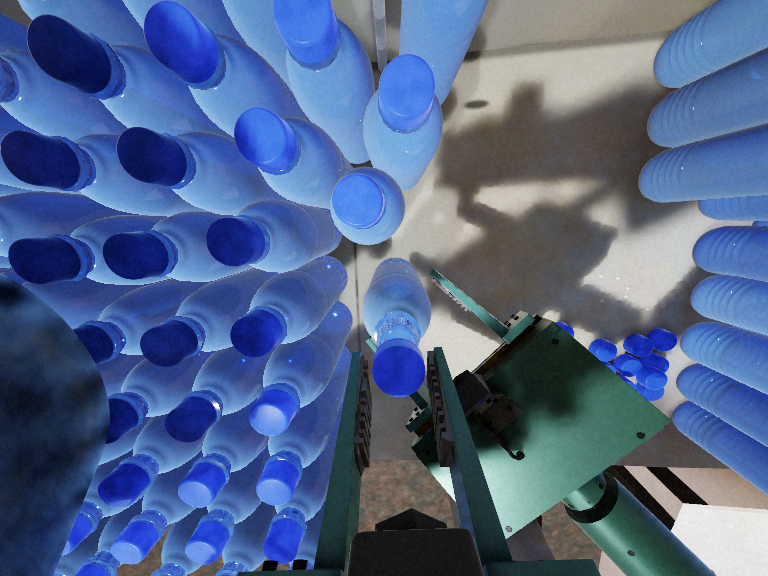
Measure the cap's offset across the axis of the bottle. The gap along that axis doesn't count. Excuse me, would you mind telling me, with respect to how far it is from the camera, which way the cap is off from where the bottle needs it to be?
Too far from the camera

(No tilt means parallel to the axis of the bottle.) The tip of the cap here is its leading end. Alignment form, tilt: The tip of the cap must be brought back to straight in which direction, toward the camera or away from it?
The tip must be brought back 7° toward the camera.

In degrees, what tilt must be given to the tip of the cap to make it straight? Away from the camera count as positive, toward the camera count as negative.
-7°

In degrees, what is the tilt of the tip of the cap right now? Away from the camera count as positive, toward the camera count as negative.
+7°
